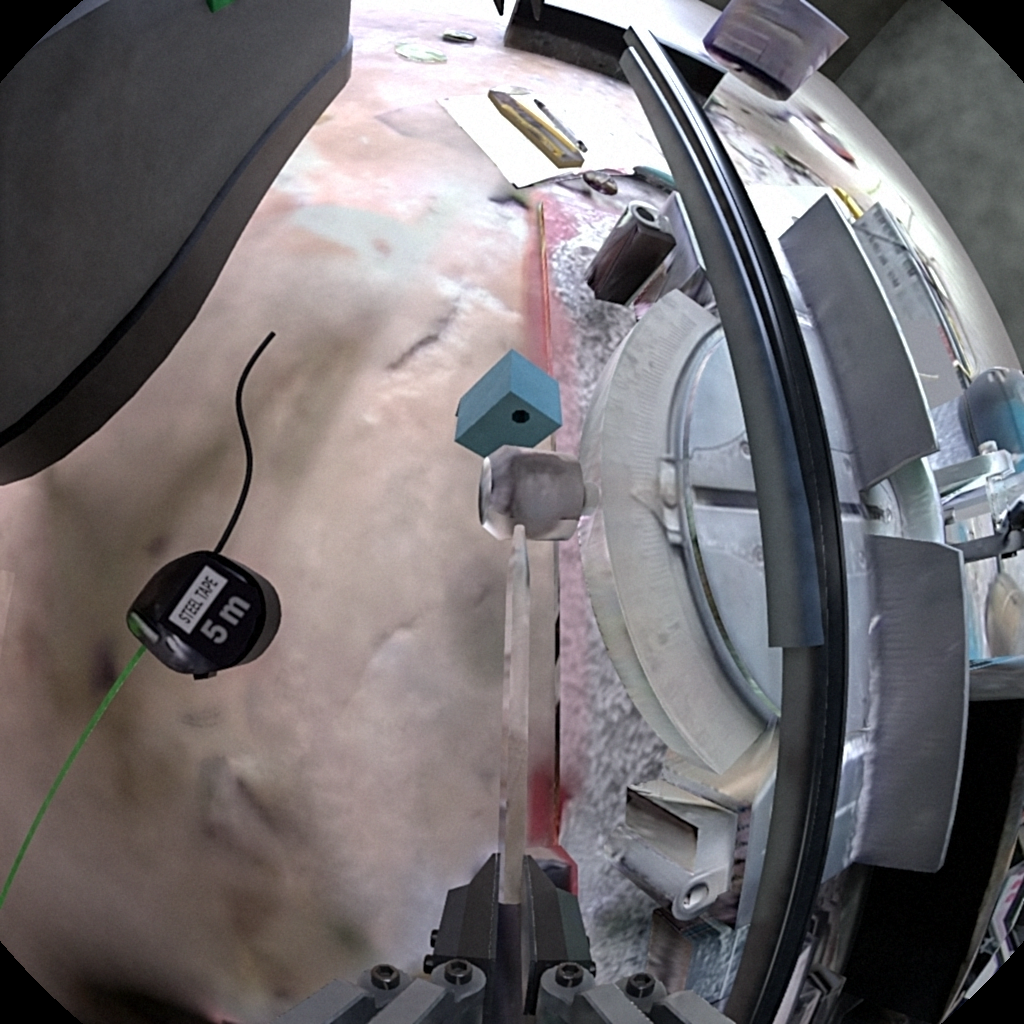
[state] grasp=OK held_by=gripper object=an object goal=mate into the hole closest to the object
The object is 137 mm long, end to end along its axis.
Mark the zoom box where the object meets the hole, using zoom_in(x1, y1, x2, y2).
zoom_in(380, 380, 640, 640)
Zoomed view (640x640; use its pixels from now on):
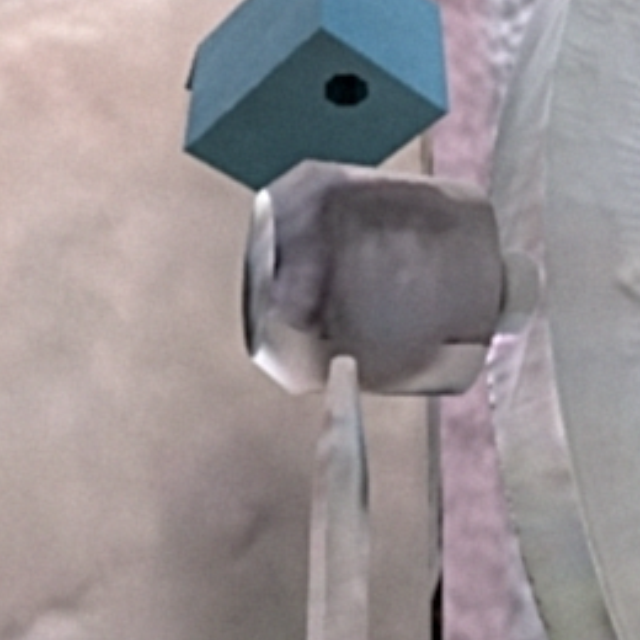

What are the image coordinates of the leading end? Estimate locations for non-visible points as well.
[343, 362]

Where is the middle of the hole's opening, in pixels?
[346, 90]

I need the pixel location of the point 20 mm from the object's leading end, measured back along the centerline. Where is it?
[341, 475]

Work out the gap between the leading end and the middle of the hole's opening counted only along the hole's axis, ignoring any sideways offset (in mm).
71.7

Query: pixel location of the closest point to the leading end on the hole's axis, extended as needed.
[343, 384]

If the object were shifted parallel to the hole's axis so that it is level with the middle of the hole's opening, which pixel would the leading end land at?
[346, 66]

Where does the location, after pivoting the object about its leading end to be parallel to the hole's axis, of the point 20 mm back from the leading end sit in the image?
[342, 471]

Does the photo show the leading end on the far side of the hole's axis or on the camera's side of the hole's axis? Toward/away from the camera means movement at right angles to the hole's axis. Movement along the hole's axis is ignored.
camera's side

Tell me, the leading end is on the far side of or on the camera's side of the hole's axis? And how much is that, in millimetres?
6.5 mm to the camera's side

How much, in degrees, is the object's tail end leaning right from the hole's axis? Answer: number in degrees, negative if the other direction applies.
0

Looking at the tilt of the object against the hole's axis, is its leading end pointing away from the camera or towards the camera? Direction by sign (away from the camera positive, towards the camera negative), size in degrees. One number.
-3
